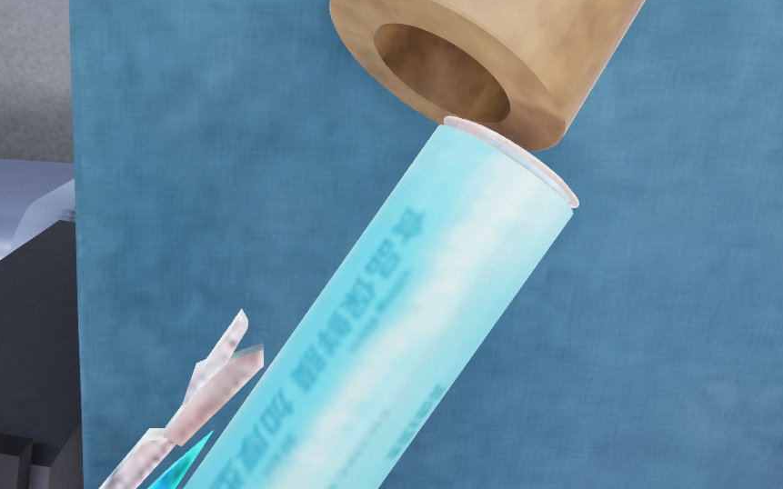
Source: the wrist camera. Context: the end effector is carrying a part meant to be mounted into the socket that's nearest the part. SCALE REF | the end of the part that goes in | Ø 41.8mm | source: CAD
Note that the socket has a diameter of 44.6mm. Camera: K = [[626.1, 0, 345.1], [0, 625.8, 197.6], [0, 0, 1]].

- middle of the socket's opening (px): (439, 76)
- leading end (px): (512, 157)
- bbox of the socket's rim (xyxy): [373, 23, 510, 122]
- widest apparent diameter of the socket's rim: 158 px
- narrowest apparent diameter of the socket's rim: 61 px
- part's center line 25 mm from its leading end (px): (458, 234)
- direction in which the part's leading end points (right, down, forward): [0.58, -0.82, -0.02]
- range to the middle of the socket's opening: 18.4 cm
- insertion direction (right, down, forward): [0.54, -0.83, 0.14]
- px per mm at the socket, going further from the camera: 1.4
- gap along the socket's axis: 12 mm
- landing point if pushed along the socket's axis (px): (534, 120)
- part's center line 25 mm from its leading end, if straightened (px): (464, 236)

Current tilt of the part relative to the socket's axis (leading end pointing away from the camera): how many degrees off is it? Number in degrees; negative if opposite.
-9

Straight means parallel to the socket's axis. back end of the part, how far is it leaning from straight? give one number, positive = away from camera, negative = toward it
+9°

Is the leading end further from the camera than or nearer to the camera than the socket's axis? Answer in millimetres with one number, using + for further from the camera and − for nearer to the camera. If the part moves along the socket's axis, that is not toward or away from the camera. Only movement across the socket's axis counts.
-7

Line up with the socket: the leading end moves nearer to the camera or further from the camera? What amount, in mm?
further, 7 mm

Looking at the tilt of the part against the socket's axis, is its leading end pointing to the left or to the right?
right

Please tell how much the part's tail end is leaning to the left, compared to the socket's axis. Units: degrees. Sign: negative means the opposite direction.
+3
